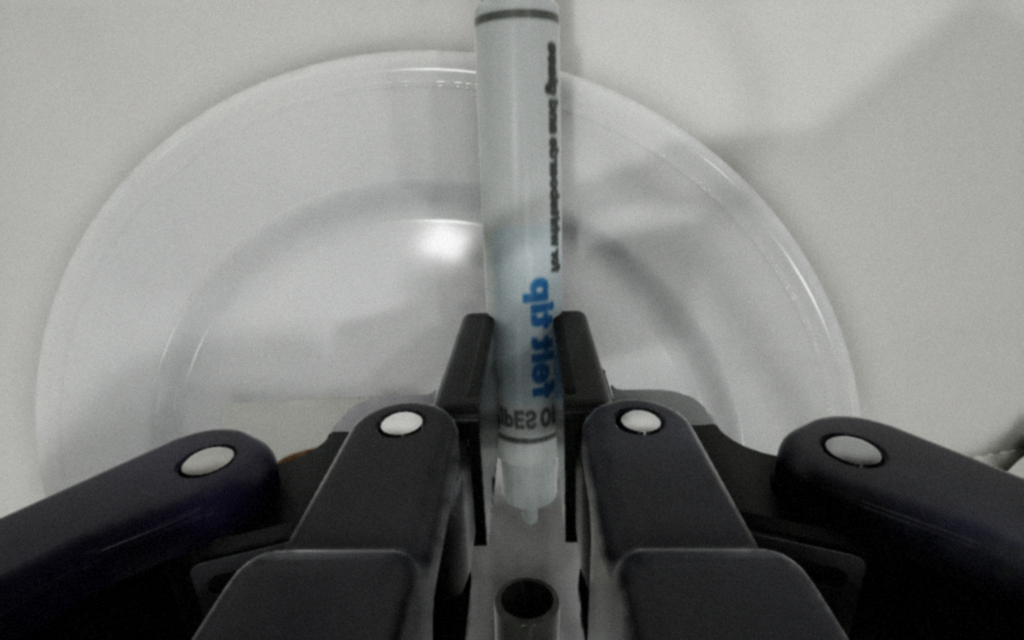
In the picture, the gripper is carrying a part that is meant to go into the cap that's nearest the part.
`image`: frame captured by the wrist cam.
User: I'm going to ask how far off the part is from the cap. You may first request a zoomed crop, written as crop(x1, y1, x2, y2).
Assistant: crop(340, 290, 690, 640)
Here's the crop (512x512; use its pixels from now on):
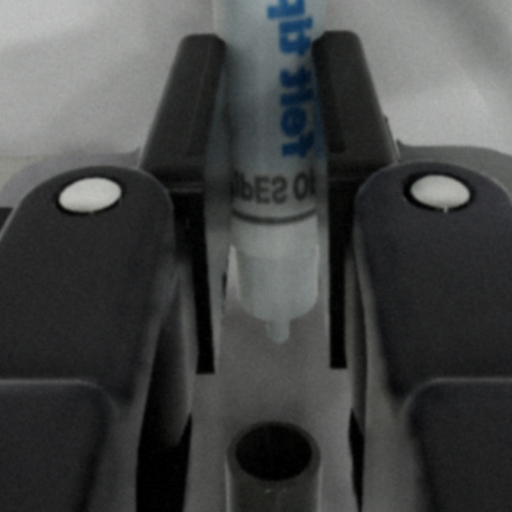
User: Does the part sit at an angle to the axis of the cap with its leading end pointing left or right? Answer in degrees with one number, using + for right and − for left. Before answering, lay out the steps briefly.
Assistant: Leading end at (278,340)
30 mm back along its center line: (273,155)
If it were straight, that would be at (278,145)
The difference has a component of 5.1 px left
At about 7.34 px/mm, that's 5.1 / 7.34 = 0.7 mm
Its tail end leans asin(0.7 / 30) = 1° that way, so its leading end points right
=> 1
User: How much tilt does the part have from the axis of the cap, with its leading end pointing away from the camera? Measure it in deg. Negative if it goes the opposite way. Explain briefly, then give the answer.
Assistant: Leading end at (278,340)
30 mm back along its center line: (273,155)
If it were straight, that would be at (278,145)
The difference has a component of 8.5 px closer to the camera
At about 2.48 px/mm, that's 8.5 / 2.48 = 3.4 mm
Its tail end leans asin(3.4 / 30) = 7° that way, so its leading end points farther from the camera
=> 7
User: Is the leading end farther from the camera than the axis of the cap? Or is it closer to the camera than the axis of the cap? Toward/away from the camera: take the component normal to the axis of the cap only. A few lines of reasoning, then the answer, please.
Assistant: Leading end at (278,340), cap at (273,451)
Gap along the axis ≈ 21.5 mm
Pushed straight in, it lands at (278,468)
Its miss has a component of 16.3 px closer to the camera
Scale that way ≈ 4.77 px/mm
Offset = 16.3 / 4.77 = 3.4 mm
=> closer
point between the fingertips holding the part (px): (271,105)
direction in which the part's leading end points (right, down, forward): [0.03, 0.95, 0.31]
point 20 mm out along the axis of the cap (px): (273,336)
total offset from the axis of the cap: 3.5 mm
